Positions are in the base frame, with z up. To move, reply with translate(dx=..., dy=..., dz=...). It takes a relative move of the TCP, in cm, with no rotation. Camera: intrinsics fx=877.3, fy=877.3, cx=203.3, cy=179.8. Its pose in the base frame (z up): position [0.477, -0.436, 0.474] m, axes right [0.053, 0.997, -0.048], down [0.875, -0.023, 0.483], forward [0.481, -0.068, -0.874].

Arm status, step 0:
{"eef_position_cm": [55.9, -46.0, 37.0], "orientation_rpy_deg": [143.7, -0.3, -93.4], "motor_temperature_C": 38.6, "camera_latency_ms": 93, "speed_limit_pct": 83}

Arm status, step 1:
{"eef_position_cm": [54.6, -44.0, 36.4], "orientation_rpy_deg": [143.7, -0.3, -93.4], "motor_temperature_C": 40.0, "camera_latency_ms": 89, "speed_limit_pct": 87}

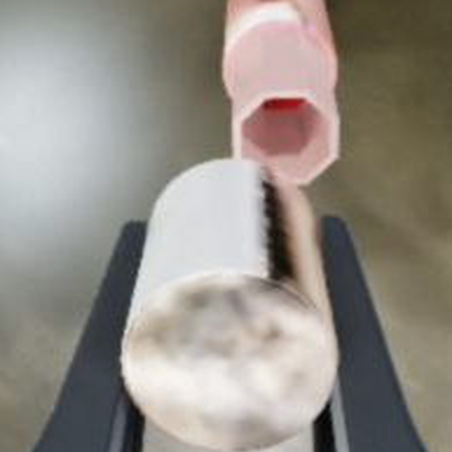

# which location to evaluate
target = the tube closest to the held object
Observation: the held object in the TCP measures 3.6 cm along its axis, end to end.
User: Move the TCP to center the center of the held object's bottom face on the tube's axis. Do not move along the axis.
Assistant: translate(dx=-0.1, dy=0.9, dz=0.0)
